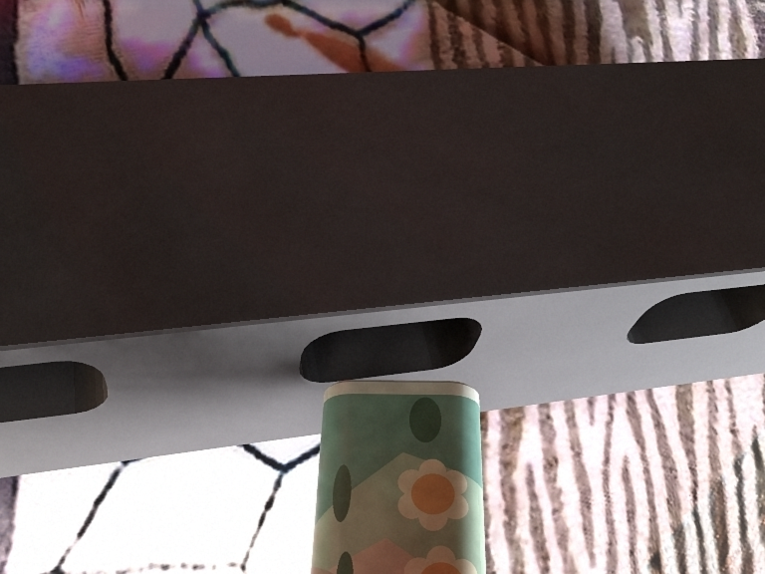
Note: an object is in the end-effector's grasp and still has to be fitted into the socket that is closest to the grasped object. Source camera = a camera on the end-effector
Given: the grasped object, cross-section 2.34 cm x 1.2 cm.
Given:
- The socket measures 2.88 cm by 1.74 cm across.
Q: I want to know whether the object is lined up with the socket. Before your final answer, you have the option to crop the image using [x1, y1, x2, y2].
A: [220, 224, 570, 574]
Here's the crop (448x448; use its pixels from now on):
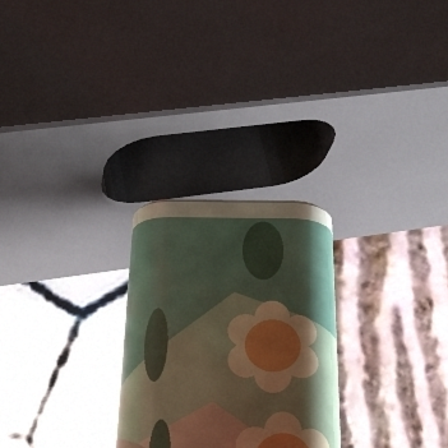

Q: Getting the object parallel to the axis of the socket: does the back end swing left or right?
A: Right

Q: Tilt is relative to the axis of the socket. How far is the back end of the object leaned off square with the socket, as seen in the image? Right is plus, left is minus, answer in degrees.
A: -13°

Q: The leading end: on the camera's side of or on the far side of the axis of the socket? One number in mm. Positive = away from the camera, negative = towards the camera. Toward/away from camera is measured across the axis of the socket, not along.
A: 0.2

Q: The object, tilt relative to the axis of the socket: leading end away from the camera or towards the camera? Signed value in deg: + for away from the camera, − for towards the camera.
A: 6

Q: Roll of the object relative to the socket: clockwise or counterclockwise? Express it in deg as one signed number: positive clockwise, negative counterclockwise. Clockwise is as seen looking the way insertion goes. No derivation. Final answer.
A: -11

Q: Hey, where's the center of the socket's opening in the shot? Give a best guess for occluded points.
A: (218, 162)

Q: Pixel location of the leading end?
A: (232, 220)

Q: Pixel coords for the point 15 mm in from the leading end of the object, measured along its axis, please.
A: (230, 341)

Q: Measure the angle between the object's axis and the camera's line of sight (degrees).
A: 63

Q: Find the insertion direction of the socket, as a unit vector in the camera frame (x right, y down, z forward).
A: [-0.20, -0.84, 0.50]

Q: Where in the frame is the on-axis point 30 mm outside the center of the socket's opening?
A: (276, 405)

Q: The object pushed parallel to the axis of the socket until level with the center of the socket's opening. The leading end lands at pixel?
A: (218, 163)

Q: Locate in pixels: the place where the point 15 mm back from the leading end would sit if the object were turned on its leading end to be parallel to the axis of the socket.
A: (261, 341)
